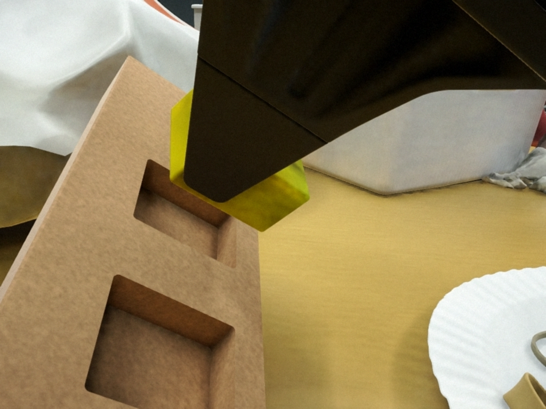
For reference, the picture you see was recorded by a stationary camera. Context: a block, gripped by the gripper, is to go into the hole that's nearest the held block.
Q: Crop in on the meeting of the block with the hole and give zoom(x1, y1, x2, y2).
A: zoom(60, 70, 350, 360)
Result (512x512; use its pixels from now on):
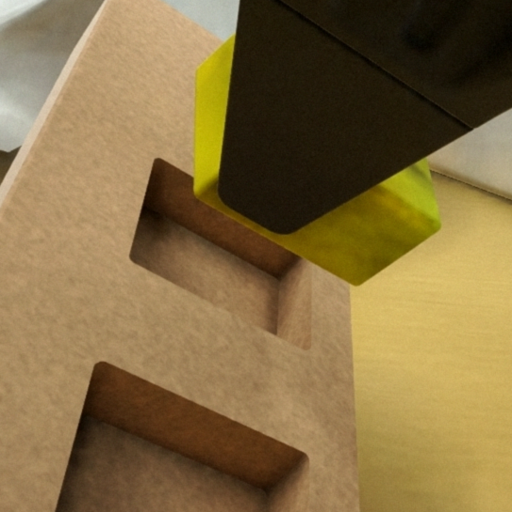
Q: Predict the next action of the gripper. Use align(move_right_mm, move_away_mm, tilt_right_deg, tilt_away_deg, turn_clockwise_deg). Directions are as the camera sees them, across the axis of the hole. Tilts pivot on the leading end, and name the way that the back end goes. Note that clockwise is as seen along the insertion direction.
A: align(1.9, 5.4, -9, 3, 10)
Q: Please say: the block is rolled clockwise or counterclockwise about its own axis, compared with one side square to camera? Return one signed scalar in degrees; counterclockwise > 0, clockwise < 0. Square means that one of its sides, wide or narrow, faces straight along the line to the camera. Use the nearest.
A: 34
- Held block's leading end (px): (275, 180)
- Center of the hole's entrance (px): (230, 251)
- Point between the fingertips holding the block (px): (268, 142)
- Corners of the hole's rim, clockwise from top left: (155, 155), (312, 245), (311, 353), (125, 259)
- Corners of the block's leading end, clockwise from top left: (192, 69), (341, 167), (357, 291), (187, 198)
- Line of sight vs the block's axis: 60 degrees
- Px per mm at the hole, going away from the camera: 3.3
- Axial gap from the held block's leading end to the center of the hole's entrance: 18.8 mm
